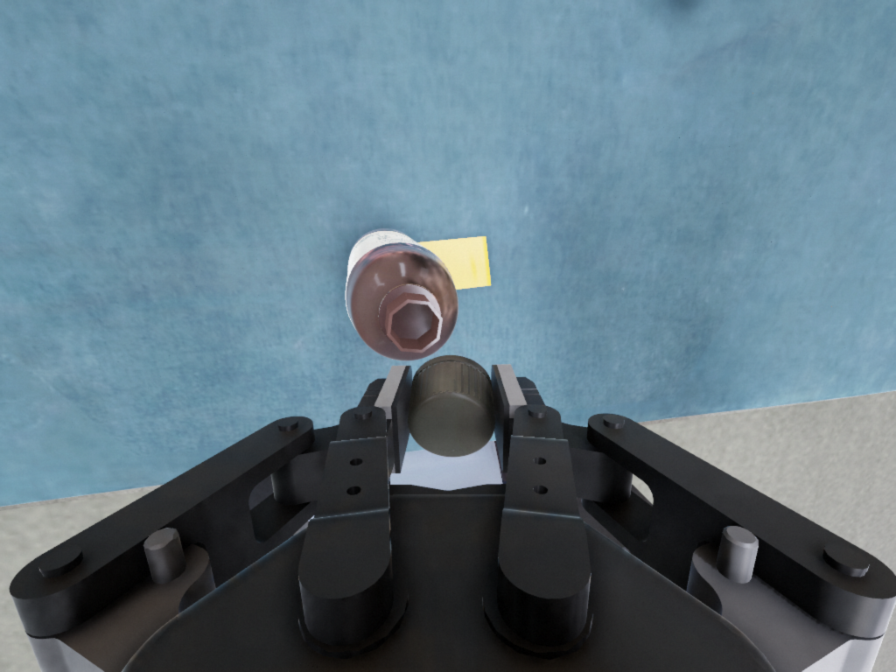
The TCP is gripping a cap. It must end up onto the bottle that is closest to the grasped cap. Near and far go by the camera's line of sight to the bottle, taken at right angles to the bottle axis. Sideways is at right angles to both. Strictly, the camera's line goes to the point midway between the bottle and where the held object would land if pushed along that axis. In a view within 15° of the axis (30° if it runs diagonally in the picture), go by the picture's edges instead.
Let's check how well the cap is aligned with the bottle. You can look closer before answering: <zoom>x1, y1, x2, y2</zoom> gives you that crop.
<zoom>310, 250, 550, 490</zoom>
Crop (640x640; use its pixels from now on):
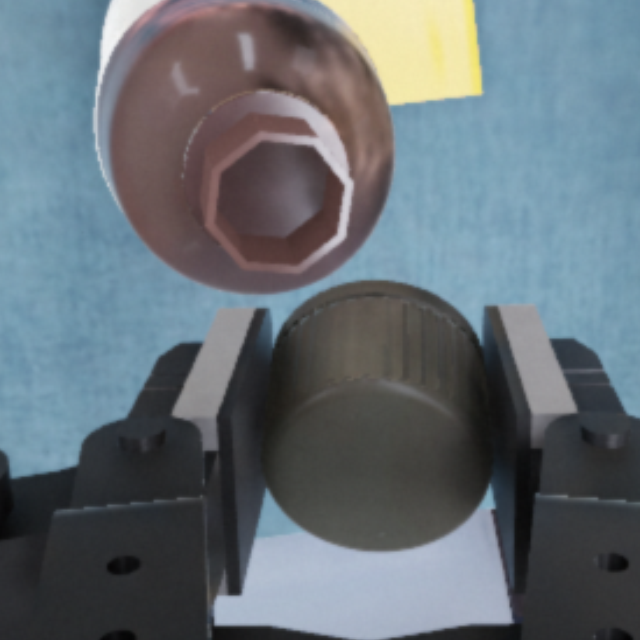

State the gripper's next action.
Swing the cap's rear end 18.7° right and 9.8° towards the camera, pivoting on its leading end. Shift the cap 1.3 mm left and 15.8 mm towards the camera. Then push it straight on.
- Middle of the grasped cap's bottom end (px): x=378, y=370
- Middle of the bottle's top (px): x=280, y=204
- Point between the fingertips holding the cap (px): x=377, y=389
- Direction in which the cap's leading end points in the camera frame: [0.02, -0.55, 0.83]
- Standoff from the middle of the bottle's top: 38.1 mm
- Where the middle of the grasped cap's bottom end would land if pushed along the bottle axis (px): x=329, y=279
